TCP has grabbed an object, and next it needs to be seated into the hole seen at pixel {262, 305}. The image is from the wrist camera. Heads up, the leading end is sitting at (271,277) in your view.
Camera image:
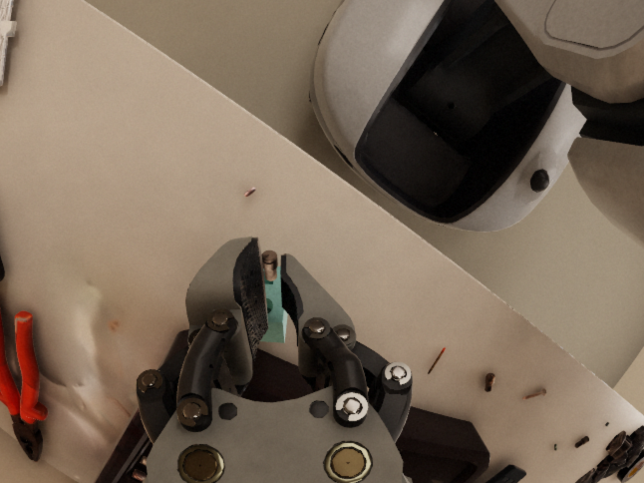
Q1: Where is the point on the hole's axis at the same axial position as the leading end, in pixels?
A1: (258,282)

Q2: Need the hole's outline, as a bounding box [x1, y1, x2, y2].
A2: [252, 297, 273, 314]

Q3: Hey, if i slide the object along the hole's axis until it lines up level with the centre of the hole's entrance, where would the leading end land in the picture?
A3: (273,301)

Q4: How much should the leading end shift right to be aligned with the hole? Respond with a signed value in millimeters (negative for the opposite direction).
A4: -6.1

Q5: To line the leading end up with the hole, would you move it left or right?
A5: left

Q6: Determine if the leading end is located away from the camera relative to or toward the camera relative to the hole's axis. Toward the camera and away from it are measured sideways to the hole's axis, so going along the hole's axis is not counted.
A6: away

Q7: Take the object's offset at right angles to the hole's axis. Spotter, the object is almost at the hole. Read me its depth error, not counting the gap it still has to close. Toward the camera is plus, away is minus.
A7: -1.9 mm

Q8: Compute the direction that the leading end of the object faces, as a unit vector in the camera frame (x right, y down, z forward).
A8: [0.05, 0.82, 0.57]

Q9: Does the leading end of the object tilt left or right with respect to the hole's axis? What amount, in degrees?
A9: 1° left

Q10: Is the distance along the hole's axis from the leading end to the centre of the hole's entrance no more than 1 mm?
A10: no

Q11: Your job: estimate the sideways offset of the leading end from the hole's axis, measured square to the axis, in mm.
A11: 6.4
